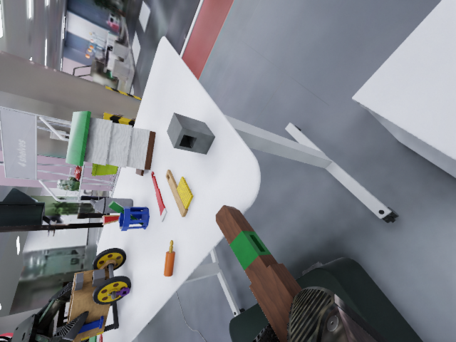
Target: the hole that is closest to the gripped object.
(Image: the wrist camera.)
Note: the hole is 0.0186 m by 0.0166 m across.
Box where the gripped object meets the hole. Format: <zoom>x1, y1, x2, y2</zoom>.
<zoom>160, 80, 370, 290</zoom>
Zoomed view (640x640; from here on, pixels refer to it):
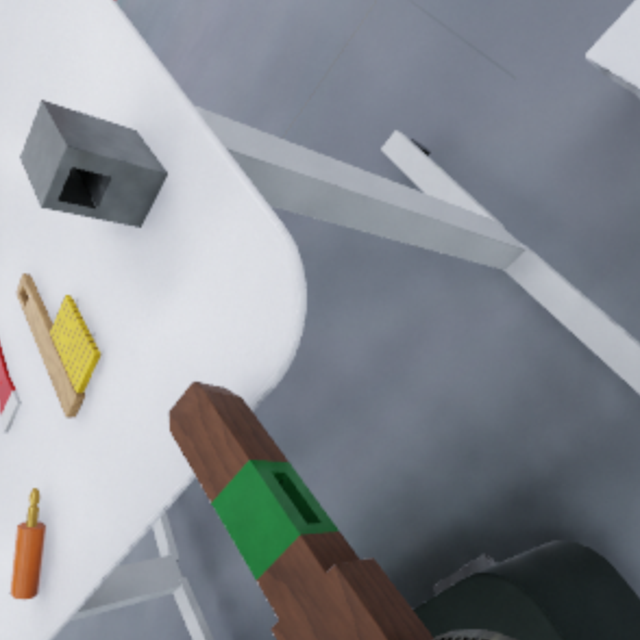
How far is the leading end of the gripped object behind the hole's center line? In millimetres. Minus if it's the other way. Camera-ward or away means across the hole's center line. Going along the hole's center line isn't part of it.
-0.2
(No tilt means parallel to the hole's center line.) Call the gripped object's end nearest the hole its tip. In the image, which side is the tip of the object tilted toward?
Left
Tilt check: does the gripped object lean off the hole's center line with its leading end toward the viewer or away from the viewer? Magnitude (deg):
Away, 1.5°
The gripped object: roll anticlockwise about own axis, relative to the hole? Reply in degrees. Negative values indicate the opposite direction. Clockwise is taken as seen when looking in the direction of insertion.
-12.4
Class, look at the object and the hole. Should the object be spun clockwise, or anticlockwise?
anticlockwise
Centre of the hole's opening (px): (85, 188)
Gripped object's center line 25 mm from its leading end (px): (241, 467)
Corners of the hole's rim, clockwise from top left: (71, 167), (112, 177), (97, 209), (57, 200)
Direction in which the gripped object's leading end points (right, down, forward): [-0.48, -0.58, 0.66]
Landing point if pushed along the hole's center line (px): (84, 188)
